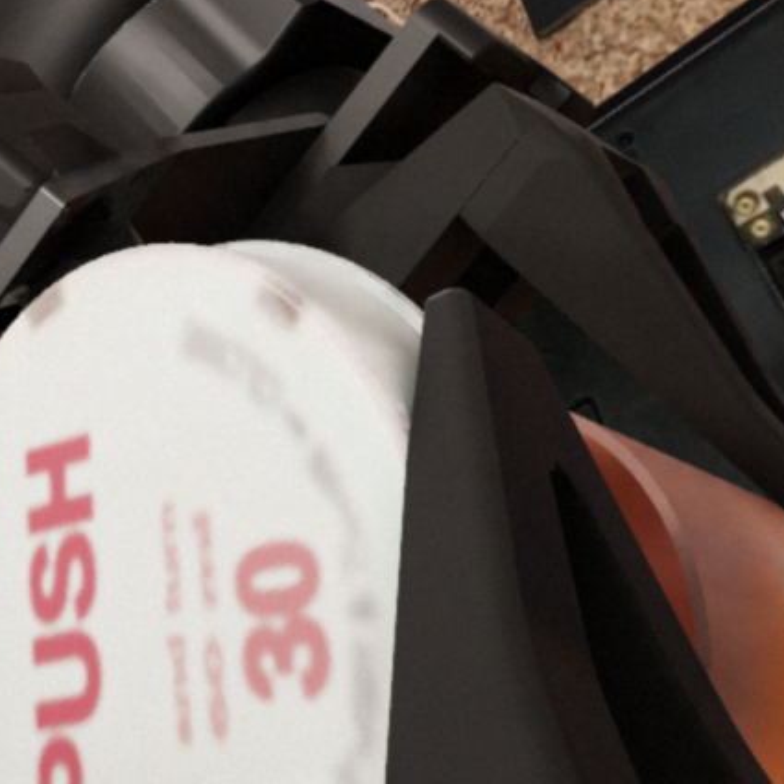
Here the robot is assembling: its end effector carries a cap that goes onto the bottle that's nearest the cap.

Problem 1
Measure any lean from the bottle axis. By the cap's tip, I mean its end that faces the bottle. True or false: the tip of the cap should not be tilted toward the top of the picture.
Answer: True
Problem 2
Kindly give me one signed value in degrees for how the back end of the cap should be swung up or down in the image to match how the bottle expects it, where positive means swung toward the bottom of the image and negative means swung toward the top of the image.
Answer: -15°
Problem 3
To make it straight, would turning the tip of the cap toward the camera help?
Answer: Yes
